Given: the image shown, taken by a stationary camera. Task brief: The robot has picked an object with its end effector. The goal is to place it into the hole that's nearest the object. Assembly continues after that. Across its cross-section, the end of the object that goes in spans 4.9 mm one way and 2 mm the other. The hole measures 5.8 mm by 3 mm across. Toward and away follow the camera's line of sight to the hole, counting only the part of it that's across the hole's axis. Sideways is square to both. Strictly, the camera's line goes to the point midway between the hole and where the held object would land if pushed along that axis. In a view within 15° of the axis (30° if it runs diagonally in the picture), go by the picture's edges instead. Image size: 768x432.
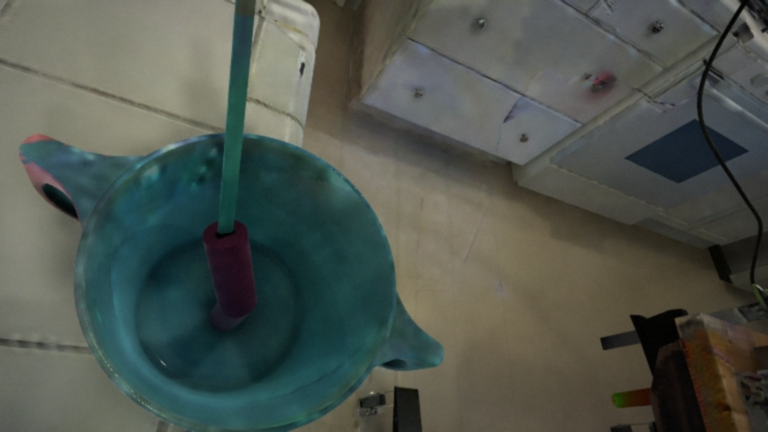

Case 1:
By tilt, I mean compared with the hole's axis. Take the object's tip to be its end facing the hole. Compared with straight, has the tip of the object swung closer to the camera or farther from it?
closer
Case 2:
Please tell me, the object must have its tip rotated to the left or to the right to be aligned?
To the right.
